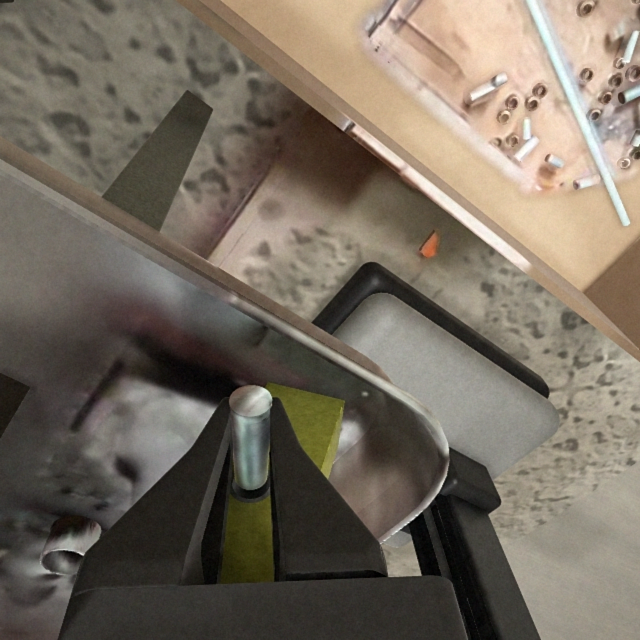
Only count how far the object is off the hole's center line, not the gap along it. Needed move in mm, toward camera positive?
-3.3 mm

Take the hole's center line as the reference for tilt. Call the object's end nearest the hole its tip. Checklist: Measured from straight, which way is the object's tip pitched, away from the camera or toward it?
The tip is pitched 4° away from the camera.
